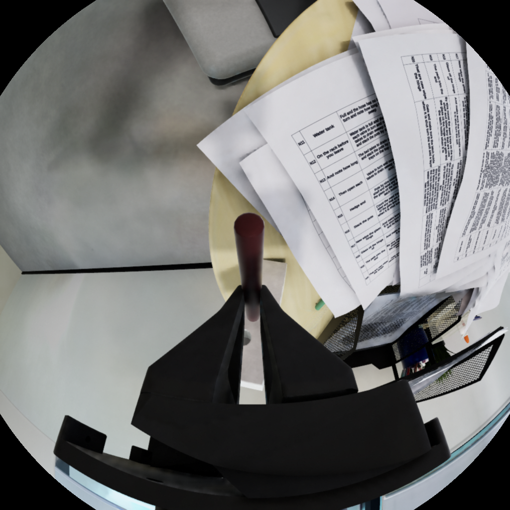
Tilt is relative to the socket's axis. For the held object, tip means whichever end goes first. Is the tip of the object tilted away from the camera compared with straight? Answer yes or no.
yes
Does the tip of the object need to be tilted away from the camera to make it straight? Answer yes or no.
no
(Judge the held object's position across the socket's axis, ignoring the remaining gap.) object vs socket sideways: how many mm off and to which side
10.2 mm, right
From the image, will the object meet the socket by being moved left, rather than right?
Yes
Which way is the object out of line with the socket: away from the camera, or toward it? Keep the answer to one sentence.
It is out of line away from the camera.
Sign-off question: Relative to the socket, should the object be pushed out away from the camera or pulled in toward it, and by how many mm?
In toward the camera, 10.0 mm
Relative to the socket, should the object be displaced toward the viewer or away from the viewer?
Toward the viewer
